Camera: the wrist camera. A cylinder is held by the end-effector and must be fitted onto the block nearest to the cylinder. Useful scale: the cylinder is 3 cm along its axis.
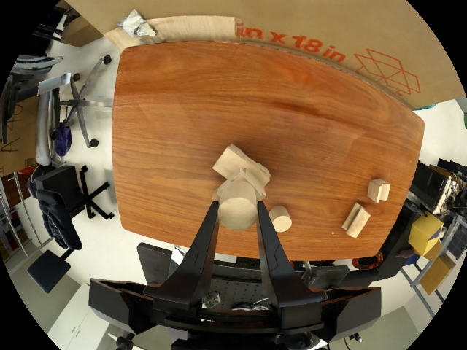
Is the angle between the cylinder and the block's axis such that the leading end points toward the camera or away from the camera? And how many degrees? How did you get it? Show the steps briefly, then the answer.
If it were straight, the cylinder would be seen about 26° from end-on
It's seen about 28° from end-on
Its tail end leans 28 - 26 = 2° away from the camera, so its leading end points toward the camera
Answer: Toward, 2°
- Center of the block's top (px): (239, 194)
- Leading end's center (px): (238, 195)
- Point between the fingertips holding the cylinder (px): (236, 203)
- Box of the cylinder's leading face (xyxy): [222, 180, 255, 209]
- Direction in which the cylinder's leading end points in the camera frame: [0.05, -0.36, 0.93]
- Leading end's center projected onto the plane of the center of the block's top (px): (238, 194)
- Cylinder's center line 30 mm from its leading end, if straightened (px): (237, 213)
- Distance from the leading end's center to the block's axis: 0.7 mm
